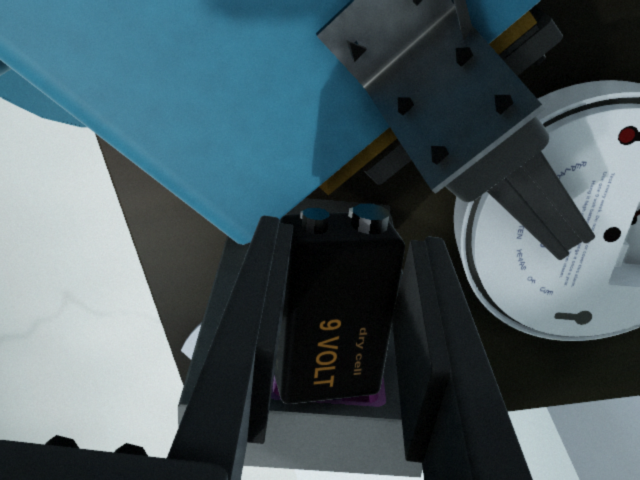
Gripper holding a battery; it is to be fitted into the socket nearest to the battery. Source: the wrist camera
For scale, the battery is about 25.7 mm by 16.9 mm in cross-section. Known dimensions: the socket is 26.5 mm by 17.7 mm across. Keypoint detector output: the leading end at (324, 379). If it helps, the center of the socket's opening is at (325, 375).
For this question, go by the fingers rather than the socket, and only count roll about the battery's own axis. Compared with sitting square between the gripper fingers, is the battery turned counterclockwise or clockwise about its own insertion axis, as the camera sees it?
Counterclockwise

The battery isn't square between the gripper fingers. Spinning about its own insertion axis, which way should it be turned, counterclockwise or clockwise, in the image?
clockwise

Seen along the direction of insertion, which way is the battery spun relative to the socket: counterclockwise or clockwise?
It's spun counterclockwise.

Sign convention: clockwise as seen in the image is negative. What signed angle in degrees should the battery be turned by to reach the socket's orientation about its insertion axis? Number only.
-15

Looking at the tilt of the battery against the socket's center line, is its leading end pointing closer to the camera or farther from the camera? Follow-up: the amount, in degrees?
0°

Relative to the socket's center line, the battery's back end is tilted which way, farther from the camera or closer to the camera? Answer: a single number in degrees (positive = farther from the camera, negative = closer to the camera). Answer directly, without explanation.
0

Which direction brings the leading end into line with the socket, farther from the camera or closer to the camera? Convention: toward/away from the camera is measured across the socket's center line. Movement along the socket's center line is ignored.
farther

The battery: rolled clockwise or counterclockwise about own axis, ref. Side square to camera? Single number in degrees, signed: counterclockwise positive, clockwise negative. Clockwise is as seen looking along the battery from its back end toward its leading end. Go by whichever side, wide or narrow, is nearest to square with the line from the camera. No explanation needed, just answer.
19

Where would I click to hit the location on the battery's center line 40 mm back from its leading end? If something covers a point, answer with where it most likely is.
(340, 244)

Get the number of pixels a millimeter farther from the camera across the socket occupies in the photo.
2.6

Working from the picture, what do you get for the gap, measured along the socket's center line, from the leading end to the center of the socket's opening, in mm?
0.6 mm

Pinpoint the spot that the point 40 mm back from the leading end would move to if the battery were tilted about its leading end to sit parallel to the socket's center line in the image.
(339, 244)

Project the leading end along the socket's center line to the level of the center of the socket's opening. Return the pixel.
(324, 381)
